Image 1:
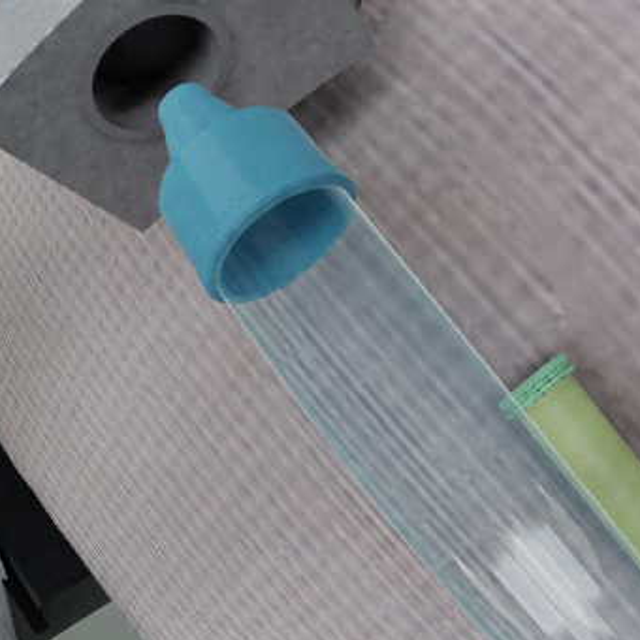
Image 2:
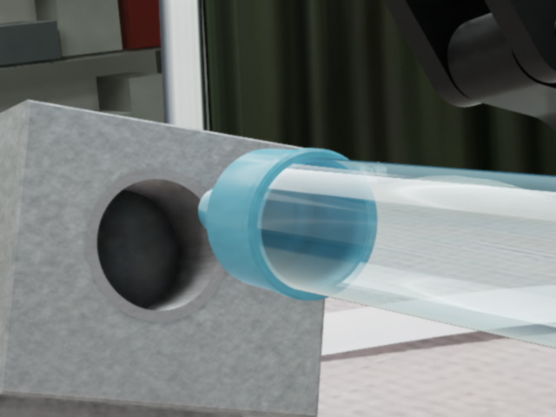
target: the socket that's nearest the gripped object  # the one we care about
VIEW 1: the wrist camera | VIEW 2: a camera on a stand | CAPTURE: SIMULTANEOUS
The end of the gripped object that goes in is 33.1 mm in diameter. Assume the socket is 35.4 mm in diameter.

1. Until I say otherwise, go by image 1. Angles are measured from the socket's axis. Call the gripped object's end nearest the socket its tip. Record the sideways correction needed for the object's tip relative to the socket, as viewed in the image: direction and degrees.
Right, 6°
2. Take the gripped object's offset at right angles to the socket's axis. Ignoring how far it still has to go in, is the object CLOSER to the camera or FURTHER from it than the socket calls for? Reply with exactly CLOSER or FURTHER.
CLOSER
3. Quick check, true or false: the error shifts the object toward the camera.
True
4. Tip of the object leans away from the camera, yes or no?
No
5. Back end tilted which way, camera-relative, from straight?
Away from the camera.
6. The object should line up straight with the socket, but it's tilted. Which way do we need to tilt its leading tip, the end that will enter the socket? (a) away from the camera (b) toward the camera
a
